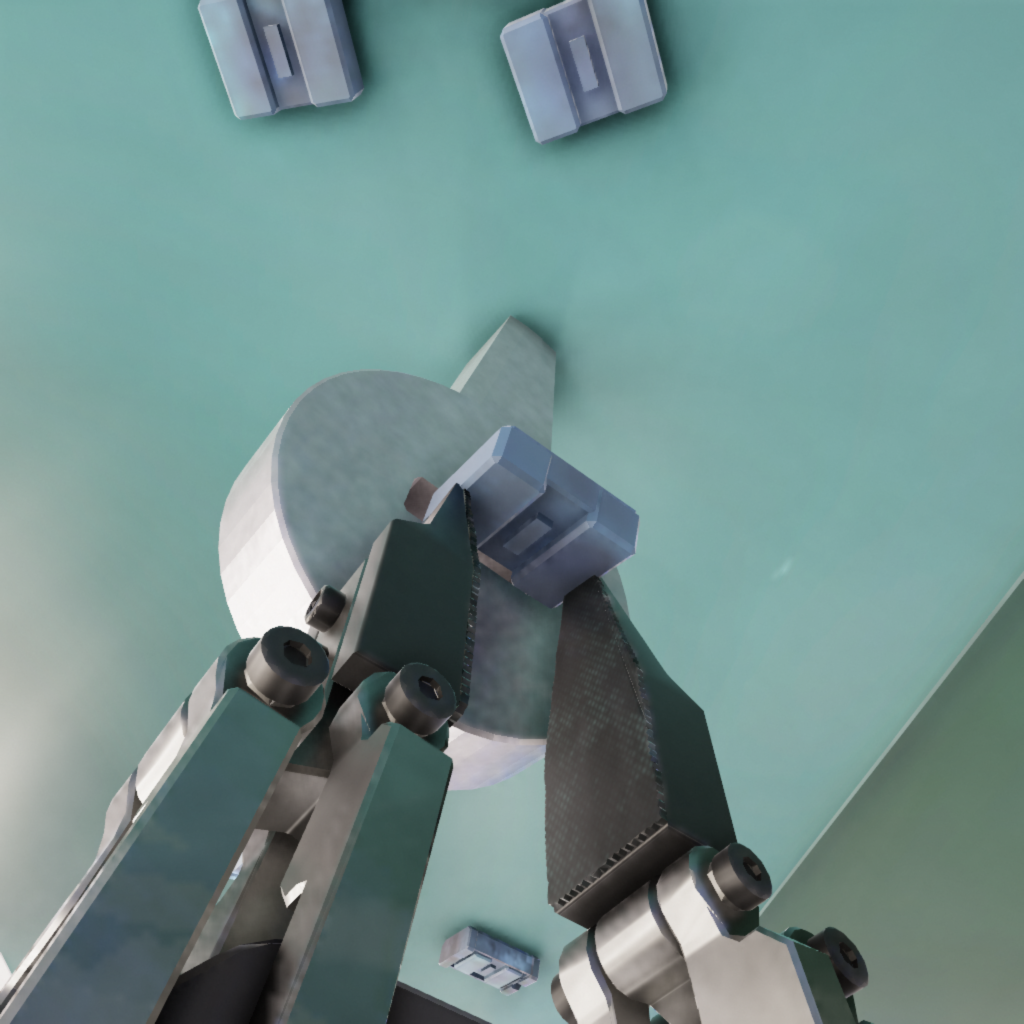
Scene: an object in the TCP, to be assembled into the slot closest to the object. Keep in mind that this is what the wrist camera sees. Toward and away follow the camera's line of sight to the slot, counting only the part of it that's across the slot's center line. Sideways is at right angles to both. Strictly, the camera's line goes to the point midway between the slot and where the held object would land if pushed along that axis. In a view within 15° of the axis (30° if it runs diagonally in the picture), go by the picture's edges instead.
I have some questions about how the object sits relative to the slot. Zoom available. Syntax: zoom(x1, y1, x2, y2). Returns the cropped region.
zoom(320, 430, 590, 700)
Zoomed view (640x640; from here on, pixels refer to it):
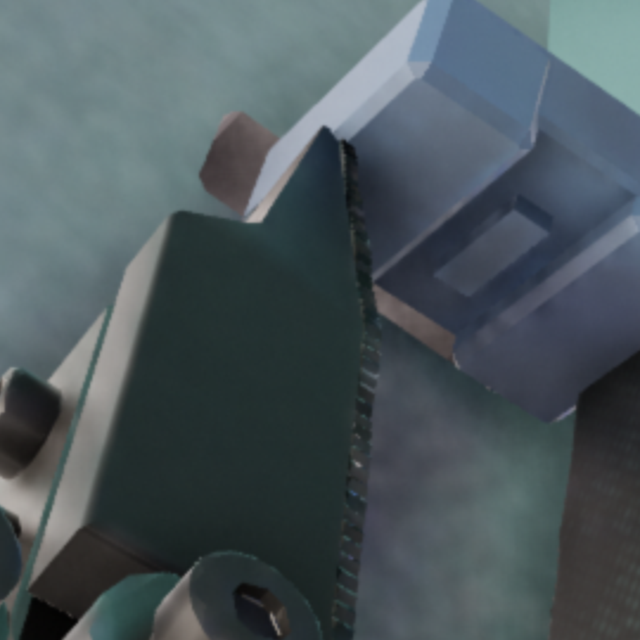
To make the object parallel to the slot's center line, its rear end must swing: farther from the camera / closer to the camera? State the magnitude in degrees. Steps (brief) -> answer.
If it were straight, the object would be seen about 53° from end-on
It's seen about 45° from end-on
Its rear end leans 53 - 45 = 8° closer to the camera, so its leading end points farther from the camera
So: Farther, 8°
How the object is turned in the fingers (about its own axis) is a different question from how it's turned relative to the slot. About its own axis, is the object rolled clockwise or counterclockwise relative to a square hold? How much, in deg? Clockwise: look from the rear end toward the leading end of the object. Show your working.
Across its leading end, its midline runs from (249, 188) to (560, 386)
Square in the fingers, that would run from (250, 186) to (559, 387)
So it's rolled about 1° counterclockwise
So: Counterclockwise, 1°
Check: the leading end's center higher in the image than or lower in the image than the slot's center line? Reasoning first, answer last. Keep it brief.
Leading end at (409, 290), slot at (367, 251)
Gap along the axis ≈ 3.0 mm
Pushed straight in, it lands at (385, 310)
Its miss has a component of 55.8 px down in the image
Scale that way ≈ 12.81 px/mm
Offset = 55.8 / 12.81 = 4.4 mm
So: Lower
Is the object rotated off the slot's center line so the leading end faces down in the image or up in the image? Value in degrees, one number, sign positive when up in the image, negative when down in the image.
1
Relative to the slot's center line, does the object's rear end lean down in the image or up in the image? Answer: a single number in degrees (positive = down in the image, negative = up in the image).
1
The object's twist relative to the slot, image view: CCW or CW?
CCW
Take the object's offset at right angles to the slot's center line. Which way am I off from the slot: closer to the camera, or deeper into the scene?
Closer to the camera.
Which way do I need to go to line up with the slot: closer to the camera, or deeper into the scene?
Deeper into the scene.
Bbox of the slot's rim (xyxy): [195, 102, 522, 400]
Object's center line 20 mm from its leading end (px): (567, 161)
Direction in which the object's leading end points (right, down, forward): [-0.57, 0.48, 0.67]
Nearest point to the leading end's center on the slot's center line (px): (391, 230)
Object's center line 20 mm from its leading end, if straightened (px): (579, 141)
